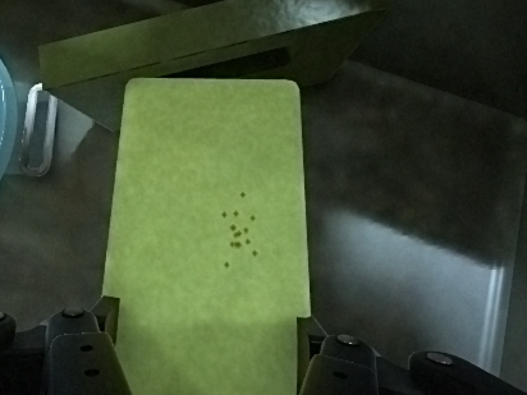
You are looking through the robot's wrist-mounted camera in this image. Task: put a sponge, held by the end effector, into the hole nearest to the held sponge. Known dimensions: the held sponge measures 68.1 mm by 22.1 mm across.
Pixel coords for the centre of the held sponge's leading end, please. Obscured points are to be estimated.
[211, 84]
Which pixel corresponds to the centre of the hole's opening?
[216, 73]
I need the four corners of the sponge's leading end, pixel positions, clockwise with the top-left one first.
[127, 75], [297, 77], [289, 93], [138, 90]
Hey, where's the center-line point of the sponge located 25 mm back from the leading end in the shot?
[209, 145]
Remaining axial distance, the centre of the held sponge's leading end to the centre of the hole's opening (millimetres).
8.5 mm
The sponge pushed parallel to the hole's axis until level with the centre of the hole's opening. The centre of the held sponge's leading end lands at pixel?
[206, 65]
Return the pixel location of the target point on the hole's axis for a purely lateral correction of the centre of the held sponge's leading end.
[221, 90]
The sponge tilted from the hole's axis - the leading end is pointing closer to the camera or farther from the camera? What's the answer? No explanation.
Farther
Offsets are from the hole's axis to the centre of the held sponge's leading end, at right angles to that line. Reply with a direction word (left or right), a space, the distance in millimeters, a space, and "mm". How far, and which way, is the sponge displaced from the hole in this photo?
left 3.4 mm
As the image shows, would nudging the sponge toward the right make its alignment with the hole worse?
No
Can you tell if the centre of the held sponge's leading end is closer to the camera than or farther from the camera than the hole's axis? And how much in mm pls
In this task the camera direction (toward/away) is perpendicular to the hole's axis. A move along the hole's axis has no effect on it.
12.2 mm closer
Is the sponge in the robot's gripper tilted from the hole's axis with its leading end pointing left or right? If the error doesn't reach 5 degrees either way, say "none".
Right
